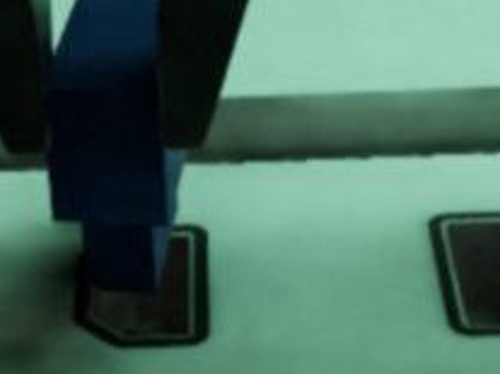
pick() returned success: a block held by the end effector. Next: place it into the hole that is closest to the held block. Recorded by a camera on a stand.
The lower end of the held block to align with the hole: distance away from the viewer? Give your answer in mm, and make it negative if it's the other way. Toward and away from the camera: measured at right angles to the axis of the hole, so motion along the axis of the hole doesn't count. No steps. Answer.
-6.2
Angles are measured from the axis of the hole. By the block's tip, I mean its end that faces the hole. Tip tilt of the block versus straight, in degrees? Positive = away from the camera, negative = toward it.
+2°
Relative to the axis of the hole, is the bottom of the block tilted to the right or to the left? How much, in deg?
0 degrees
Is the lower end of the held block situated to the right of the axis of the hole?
No
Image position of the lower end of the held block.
(131, 246)
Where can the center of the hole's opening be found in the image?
(142, 283)
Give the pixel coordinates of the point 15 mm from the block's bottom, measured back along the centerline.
(124, 130)
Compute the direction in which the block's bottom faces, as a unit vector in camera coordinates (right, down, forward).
[0.04, 0.87, 0.50]
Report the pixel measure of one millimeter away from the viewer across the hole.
5.3
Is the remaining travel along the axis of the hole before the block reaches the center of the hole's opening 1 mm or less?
Yes
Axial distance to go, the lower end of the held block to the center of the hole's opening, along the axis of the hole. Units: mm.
0.8 mm
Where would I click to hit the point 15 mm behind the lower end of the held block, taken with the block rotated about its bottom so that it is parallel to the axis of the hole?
(123, 128)
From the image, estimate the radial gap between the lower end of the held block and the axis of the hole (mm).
6.2 mm
